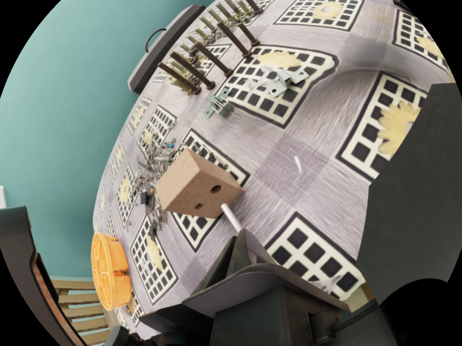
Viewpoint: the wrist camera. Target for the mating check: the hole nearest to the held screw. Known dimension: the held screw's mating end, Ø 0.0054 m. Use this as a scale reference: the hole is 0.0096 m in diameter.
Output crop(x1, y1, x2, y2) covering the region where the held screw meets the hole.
crop(170, 150, 270, 250)
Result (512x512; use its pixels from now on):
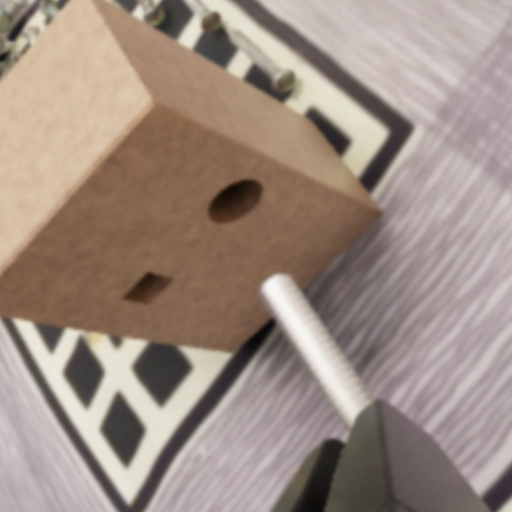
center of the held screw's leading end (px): [272, 282]
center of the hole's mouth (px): [235, 201]
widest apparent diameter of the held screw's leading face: 37 px
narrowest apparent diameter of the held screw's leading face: 14 px
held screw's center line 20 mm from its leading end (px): [346, 393]
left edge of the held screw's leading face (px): [256, 292]
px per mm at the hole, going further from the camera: 3.5
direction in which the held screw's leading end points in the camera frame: [-0.53, -0.70, 0.49]
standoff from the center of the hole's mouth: 15.1 mm
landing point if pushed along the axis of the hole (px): [224, 209]
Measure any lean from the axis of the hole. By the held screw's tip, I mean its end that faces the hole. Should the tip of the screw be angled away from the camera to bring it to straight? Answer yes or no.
yes
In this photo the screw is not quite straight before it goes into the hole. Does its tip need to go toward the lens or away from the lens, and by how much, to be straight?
Away from the lens, 5°
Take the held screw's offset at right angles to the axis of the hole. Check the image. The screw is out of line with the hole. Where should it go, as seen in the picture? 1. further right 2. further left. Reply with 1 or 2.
1
